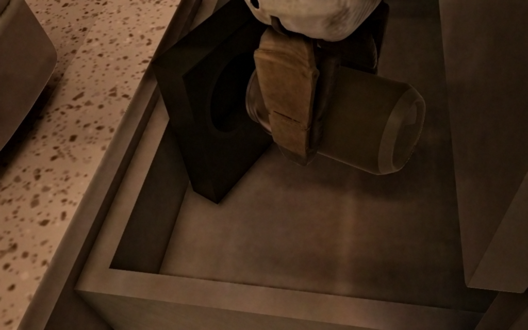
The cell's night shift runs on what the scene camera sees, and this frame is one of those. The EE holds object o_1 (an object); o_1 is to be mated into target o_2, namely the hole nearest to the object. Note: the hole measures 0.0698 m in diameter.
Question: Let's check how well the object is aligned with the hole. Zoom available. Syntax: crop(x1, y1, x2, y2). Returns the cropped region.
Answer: crop(110, 0, 410, 300)
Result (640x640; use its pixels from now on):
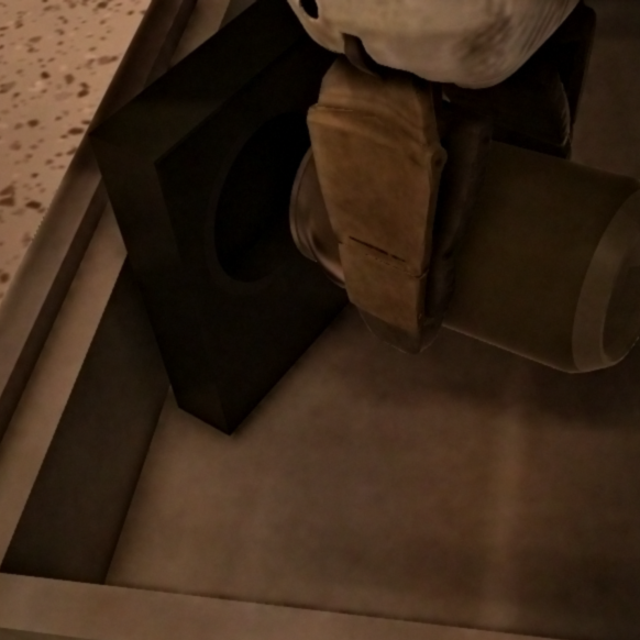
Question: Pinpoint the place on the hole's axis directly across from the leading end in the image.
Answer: [324, 221]
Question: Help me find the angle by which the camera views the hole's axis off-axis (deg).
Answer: 58
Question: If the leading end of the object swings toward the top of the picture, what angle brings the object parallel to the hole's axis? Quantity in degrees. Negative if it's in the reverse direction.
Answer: 3
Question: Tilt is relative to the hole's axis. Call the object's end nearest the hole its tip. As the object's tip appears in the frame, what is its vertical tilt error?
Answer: Tip tilted down
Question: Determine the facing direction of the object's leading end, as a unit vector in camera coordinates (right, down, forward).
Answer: [-0.79, -0.34, 0.51]
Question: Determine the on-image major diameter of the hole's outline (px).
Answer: 179
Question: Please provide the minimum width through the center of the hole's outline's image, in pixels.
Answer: 94
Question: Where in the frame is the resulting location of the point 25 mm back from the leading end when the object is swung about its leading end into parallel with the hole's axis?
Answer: [389, 213]
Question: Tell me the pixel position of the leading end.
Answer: [333, 191]
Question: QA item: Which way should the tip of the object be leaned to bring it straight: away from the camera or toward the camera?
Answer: The tip should be leaned 5° toward the camera.
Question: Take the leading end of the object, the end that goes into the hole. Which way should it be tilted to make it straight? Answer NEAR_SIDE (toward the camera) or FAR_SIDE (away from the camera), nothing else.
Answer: NEAR_SIDE
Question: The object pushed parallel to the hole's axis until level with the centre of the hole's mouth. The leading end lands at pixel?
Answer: [280, 170]
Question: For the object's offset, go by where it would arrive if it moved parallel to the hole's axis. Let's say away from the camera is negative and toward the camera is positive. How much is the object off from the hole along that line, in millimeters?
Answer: +1.9 mm
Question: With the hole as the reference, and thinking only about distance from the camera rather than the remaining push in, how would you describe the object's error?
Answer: Closer to the camera than the target
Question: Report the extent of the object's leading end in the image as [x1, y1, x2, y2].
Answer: [288, 119, 375, 260]
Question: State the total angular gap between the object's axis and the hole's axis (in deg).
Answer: 6
